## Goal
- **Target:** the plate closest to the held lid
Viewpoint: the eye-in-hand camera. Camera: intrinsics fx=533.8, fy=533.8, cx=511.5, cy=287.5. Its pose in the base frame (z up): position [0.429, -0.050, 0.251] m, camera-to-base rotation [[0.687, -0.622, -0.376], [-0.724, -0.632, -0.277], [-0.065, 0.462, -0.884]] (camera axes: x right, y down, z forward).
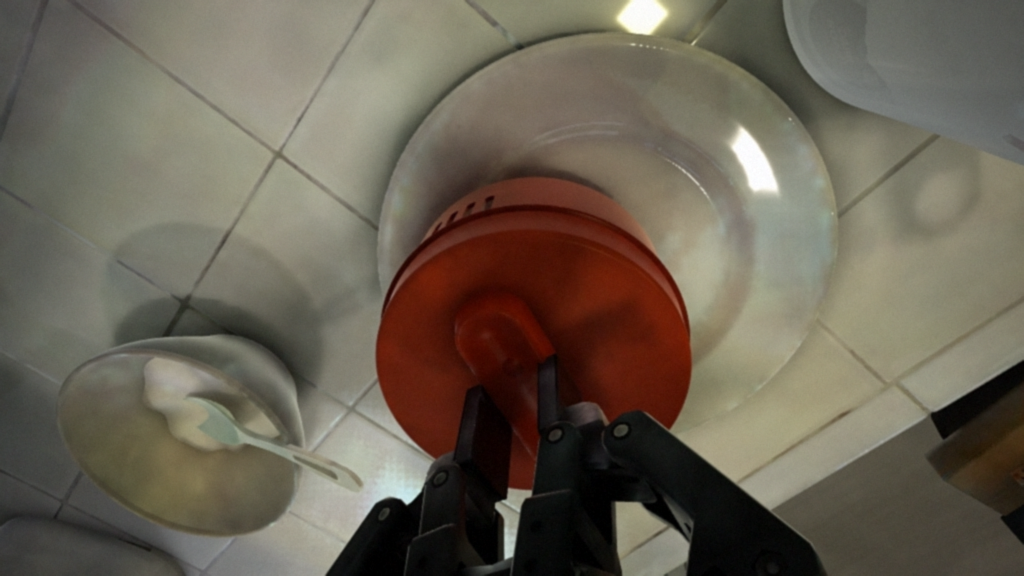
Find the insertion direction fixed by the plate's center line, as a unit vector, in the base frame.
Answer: [0.00, 0.00, -1.00]
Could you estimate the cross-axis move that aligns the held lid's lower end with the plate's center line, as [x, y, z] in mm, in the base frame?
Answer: [24.3, -16.3, 0.0]
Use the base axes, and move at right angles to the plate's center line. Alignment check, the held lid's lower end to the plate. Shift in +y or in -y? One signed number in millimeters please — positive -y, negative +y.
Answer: +16.3
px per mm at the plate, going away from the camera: 1.9
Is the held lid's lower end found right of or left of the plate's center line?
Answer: left
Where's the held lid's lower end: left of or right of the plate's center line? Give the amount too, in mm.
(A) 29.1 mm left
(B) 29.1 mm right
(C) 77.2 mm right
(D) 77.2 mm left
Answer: A
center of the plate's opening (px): x=596, y=285
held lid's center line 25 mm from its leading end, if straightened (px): x=533, y=328
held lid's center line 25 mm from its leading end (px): x=533, y=328
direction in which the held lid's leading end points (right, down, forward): [0.07, -0.46, 0.89]
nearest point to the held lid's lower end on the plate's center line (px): x=597, y=290
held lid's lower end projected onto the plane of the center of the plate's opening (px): x=535, y=295
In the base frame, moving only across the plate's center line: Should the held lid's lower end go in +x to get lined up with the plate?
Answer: yes
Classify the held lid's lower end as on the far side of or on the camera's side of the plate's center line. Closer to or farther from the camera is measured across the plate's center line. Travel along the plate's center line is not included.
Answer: far side
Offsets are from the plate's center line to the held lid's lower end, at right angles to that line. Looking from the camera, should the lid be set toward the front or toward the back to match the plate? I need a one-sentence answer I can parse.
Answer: It should be set toward the front.
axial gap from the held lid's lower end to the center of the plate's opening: 5.3 mm
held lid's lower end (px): x=535, y=300
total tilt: 0 deg
